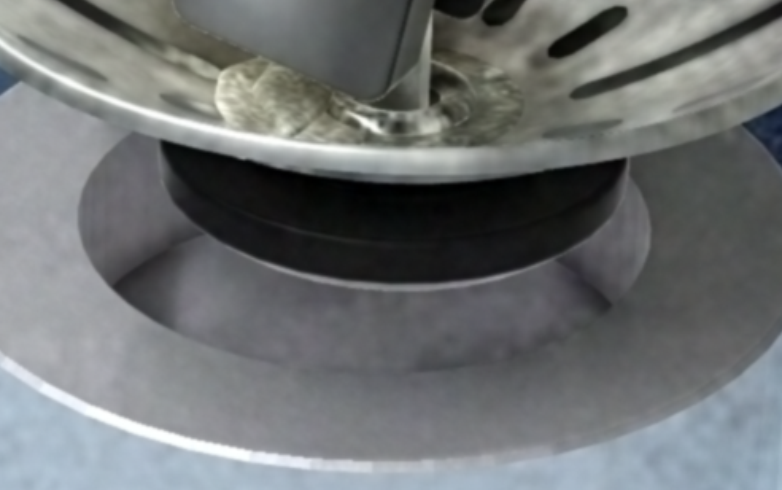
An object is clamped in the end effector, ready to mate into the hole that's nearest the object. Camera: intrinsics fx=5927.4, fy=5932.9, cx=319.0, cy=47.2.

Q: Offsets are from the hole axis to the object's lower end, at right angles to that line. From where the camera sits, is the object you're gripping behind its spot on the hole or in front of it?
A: In front
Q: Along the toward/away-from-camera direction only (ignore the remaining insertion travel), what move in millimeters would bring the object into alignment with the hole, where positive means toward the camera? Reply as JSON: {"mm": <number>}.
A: {"mm": -0.8}
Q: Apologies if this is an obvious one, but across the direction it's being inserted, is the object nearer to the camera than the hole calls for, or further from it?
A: nearer
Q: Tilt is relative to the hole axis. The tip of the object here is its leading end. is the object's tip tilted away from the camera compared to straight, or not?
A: no
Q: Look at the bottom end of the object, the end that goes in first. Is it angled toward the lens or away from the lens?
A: toward
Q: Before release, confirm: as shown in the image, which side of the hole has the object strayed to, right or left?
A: Right
